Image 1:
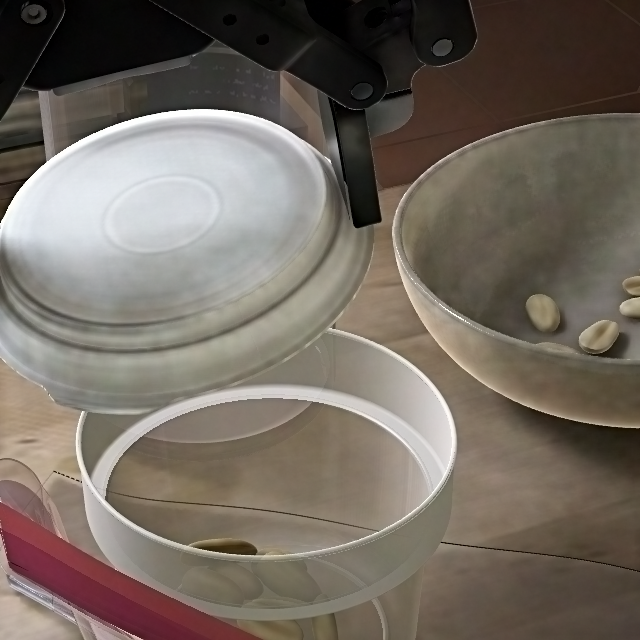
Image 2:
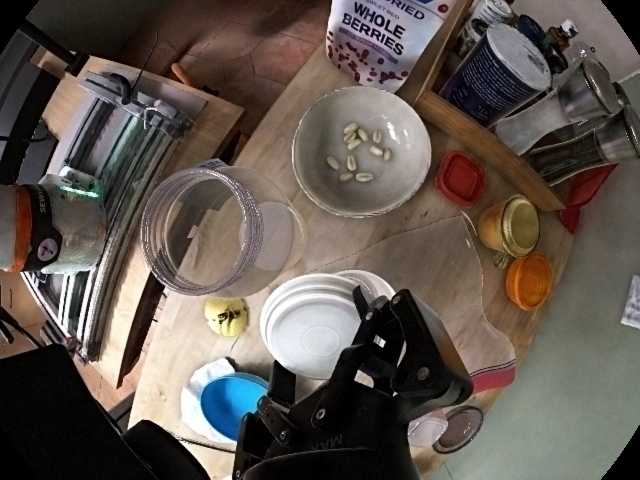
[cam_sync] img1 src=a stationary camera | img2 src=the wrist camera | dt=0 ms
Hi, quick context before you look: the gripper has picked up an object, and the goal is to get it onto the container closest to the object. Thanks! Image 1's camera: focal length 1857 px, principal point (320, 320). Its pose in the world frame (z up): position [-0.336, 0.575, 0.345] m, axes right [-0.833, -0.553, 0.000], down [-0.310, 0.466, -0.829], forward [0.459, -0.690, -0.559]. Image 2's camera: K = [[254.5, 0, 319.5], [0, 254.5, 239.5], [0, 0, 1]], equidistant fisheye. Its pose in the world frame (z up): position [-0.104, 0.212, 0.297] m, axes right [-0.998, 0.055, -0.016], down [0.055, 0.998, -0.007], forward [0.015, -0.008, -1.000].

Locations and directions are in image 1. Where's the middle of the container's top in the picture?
(265, 429)
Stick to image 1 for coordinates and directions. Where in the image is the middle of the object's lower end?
(173, 263)
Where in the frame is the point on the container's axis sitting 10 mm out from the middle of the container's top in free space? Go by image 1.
(265, 396)
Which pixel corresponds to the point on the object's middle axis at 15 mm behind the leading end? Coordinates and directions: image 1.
(159, 216)
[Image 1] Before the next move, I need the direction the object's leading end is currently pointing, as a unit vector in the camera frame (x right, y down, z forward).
[0.16, 0.72, 0.68]
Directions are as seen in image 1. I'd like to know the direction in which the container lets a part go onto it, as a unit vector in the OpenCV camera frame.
[0.00, 0.83, 0.56]
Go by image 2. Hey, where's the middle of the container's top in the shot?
(353, 319)
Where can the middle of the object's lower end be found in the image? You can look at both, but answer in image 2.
(322, 332)
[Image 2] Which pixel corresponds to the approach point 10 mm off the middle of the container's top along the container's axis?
(354, 323)
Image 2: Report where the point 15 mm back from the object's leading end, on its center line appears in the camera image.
(321, 343)
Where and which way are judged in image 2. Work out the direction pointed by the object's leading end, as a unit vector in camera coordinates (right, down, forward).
[0.04, -0.21, 0.98]
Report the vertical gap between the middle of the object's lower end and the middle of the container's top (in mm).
36 mm
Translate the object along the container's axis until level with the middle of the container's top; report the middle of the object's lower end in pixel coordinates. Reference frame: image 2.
(322, 318)
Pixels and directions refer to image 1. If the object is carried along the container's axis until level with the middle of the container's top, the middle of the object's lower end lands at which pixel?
(179, 386)
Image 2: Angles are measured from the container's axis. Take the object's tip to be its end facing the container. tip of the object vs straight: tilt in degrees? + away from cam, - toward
-12°
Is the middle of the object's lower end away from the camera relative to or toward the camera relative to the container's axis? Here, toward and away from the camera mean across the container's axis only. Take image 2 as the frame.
Toward
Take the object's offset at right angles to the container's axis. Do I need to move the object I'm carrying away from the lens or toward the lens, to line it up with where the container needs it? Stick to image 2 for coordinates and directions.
I need to move it away from the lens.
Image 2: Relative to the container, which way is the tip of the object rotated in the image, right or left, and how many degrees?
Right, 4 degrees
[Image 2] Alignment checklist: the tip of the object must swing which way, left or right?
left
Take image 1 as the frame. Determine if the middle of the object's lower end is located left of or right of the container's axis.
Left
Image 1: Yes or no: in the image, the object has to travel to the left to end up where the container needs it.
No
